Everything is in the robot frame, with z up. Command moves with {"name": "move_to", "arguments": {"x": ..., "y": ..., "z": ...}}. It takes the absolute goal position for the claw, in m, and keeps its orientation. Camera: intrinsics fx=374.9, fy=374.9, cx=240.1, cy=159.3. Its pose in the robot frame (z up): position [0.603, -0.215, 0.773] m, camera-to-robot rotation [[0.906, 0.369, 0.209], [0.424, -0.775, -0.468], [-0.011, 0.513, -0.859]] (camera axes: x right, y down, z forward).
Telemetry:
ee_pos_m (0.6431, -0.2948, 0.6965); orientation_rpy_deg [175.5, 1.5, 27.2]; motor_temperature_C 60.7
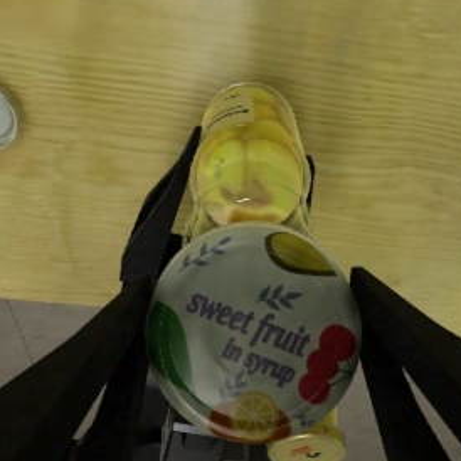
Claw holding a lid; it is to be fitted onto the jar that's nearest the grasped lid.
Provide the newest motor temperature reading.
60.7 C
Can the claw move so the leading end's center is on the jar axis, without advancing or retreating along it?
{"name": "move_to", "arguments": {"x": 0.6481, "y": -0.3053, "z": 0.6965}}
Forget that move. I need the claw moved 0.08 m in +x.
{"name": "move_to", "arguments": {"x": 0.7231, "y": -0.2948, "z": 0.6965}}
